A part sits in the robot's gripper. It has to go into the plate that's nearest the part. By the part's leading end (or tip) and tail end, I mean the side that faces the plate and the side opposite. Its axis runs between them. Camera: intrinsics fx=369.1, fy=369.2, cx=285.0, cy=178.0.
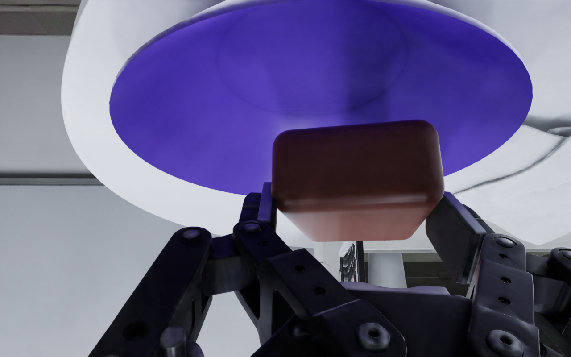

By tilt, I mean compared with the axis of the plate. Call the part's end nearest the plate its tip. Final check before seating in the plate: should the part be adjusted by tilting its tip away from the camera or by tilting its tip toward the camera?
It should be adjusted by tilting its tip 2° away from the camera.
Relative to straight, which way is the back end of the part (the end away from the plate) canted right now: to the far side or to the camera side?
Far side
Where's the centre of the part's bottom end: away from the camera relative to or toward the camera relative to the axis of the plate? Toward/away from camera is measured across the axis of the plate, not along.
Toward
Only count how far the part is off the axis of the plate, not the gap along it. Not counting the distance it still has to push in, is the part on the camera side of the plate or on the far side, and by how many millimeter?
On the camera side, 3.7 mm.
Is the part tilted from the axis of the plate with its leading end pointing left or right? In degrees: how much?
0°
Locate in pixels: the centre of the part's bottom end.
(354, 161)
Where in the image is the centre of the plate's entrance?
(312, 144)
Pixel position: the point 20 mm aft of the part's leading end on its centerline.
(356, 199)
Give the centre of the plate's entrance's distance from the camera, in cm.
20.0 cm
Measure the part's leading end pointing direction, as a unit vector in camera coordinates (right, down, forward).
[0.00, -0.95, 0.30]
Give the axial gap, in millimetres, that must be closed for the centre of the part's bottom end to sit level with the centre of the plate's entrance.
12.2 mm
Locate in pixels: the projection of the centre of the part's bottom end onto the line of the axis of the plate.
(312, 165)
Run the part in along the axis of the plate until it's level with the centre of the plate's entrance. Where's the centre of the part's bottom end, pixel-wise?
(352, 139)
